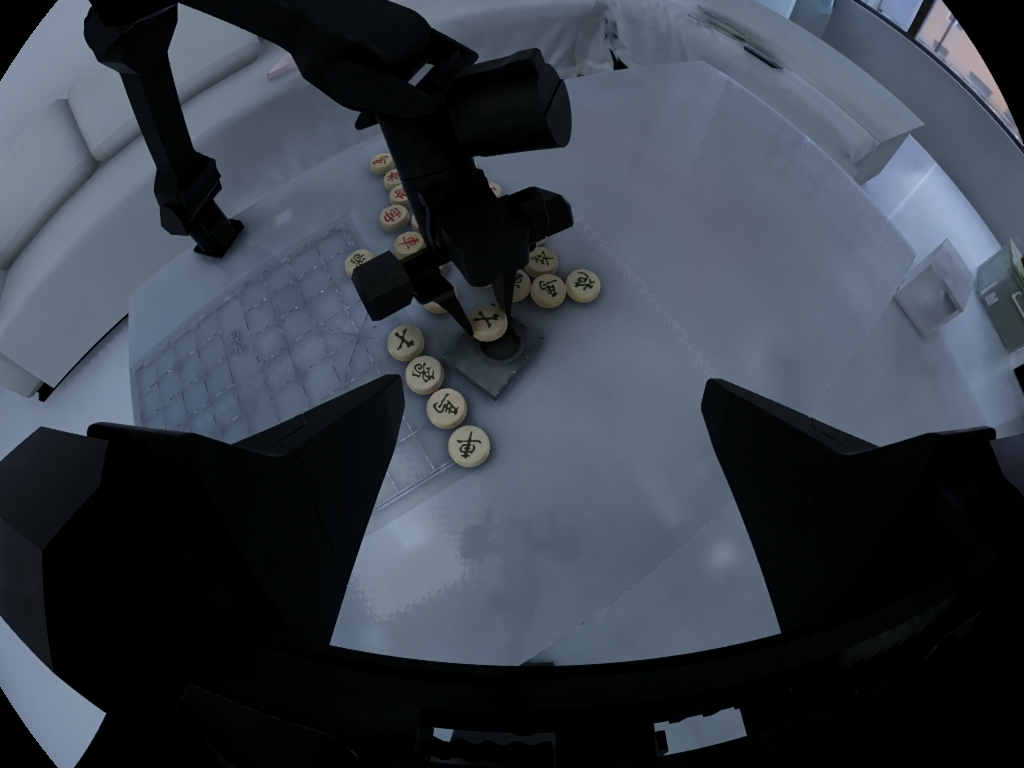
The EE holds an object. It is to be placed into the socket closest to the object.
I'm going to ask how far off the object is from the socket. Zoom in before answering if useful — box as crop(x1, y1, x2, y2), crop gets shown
crop(420, 270, 540, 390)
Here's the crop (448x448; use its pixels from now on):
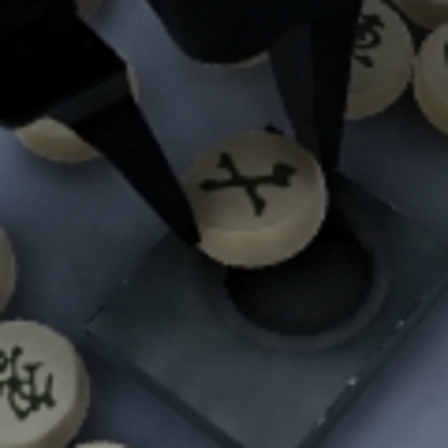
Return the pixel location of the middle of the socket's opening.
[298, 266]
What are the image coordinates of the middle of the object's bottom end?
[257, 214]
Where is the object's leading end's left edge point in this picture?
[189, 225]
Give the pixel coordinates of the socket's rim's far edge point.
[292, 200]
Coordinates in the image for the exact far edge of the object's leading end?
[254, 164]
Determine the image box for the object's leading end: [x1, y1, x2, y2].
[190, 163, 325, 269]
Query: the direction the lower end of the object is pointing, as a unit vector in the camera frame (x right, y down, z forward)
[0.11, 0.53, 0.84]
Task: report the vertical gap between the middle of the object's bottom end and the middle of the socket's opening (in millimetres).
4.5
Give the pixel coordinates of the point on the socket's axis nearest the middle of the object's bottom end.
[298, 258]
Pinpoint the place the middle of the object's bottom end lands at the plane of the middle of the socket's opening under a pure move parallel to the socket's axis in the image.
[258, 223]
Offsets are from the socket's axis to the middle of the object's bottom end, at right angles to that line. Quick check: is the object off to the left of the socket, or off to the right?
It's off to the left.
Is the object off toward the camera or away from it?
away
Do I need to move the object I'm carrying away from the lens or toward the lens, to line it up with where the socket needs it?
I need to move it toward the lens.
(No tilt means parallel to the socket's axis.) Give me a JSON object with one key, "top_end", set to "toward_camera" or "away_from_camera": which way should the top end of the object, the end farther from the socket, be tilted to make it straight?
{"top_end": "toward_camera"}
